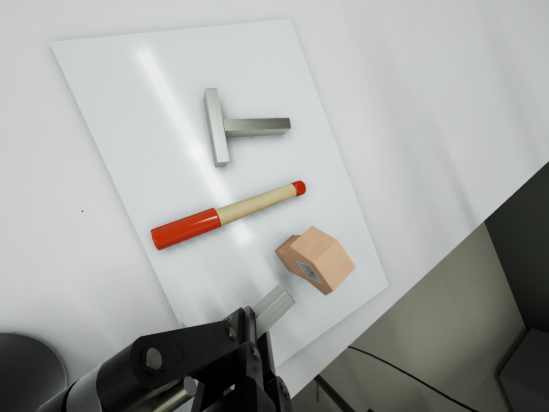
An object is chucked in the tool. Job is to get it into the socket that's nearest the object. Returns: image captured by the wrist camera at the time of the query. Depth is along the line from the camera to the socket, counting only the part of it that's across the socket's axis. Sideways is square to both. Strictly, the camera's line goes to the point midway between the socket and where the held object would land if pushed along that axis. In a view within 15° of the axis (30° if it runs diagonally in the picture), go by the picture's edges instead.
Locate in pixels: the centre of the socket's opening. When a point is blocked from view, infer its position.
[307, 271]
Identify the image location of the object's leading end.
[286, 293]
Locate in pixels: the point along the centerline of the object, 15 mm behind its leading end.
[269, 309]
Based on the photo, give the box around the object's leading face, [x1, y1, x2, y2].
[277, 284, 295, 302]
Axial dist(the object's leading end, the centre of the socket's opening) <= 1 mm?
no
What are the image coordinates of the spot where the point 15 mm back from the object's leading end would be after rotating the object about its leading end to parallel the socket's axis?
[270, 309]
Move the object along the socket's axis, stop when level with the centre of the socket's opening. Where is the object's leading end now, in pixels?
[309, 270]
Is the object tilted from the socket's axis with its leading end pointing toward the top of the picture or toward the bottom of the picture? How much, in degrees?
0.6 deg down
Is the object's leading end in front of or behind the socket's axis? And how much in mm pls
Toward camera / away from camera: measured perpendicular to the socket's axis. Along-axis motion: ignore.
Hard to tell from this view: somewhere between 8.0 mm in front and 4.0 mm behind. I'd look again from closer, or from another side.
